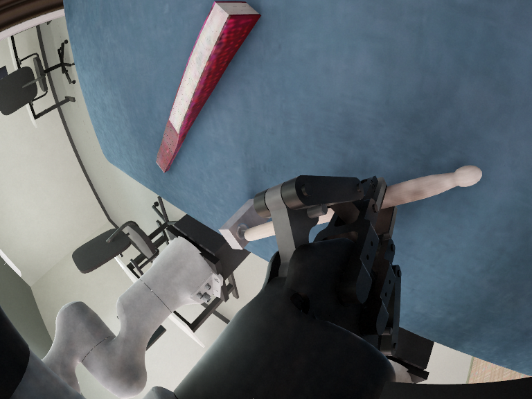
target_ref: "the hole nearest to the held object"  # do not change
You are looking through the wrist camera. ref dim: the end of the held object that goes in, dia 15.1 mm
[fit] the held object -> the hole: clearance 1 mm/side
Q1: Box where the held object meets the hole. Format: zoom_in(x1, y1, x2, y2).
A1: zoom_in(200, 170, 300, 270)
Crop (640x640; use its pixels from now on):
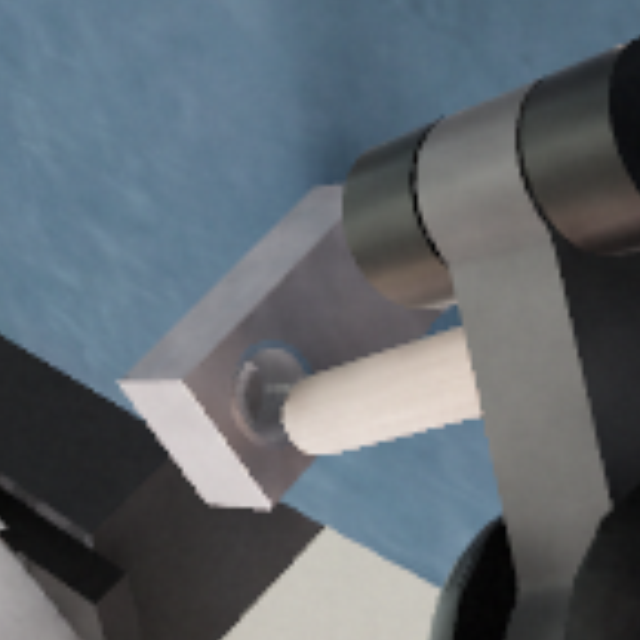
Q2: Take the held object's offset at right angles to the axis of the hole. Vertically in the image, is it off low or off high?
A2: Low
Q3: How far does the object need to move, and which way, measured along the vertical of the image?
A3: 4.4 mm toward the top
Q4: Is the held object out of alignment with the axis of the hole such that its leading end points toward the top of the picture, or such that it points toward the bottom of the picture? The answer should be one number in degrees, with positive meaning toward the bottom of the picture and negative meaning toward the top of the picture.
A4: 8
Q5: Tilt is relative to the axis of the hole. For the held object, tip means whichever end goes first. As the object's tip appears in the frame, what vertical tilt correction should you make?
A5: Tip tilted up
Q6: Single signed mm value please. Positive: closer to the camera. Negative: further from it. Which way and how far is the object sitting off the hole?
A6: -4.0
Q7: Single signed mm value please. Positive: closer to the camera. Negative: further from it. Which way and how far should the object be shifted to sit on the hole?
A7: 4.0
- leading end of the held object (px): x=310, y=418
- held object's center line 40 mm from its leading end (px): x=453, y=383
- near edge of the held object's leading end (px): x=279, y=418
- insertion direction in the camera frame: [-0.68, 0.10, 0.73]
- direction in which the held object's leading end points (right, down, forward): [-0.64, 0.25, 0.73]
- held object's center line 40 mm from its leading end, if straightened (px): x=463, y=418
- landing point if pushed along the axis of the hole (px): x=291, y=417
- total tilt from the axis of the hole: 9 degrees
